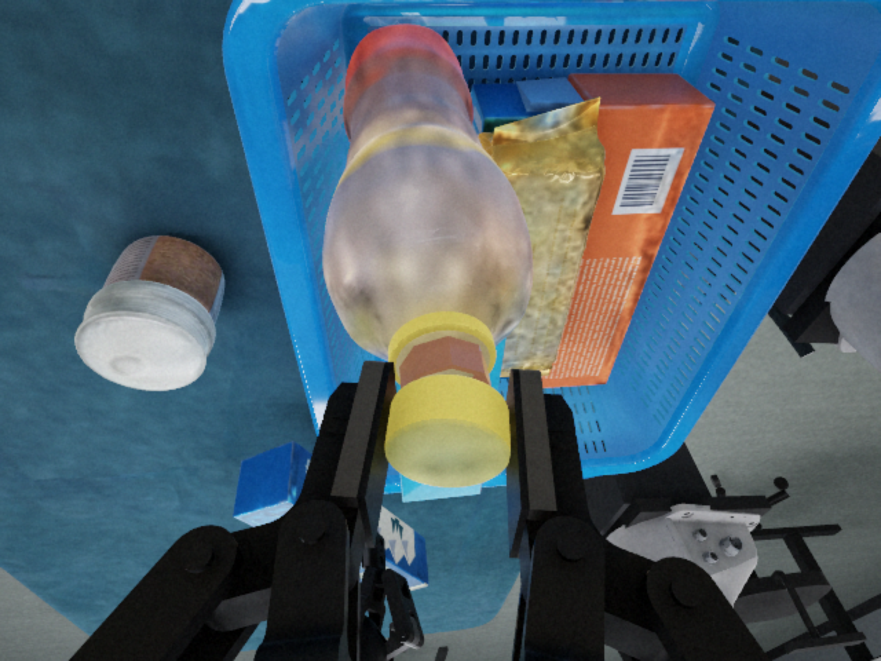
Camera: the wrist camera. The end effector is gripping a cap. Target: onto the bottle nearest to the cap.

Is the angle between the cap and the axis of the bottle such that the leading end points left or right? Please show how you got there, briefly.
Leading end at (449, 410)
10 mm back along its center line: (447, 444)
If it were straight, that would be at (454, 444)
The difference has a component of 6.3 px left
At about 4.25 px/mm, that's 6.3 / 4.25 = 1.5 mm
Its back end leans asin(1.5 / 10) = 9° that way, so its leading end points right
Answer: right
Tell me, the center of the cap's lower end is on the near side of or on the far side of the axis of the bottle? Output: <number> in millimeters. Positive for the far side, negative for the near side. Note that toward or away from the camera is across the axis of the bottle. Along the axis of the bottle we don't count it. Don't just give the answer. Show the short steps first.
Leading end at (449, 410), bottle at (447, 395)
Gap along the axis ≈ 6.4 mm
Pushed straight on, it lands at (446, 389)
Its miss has a component of 5.6 px to the near side
Scale that way ≈ 2.36 px/mm
Offset = 5.6 / 2.36 = 2.4 mm
Answer: -2.4
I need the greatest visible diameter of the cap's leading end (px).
118 px
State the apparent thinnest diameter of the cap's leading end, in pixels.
71 px
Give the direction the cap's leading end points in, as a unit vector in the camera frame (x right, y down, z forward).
[0.05, -0.70, 0.71]
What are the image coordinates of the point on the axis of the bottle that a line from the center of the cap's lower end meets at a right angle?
(450, 415)
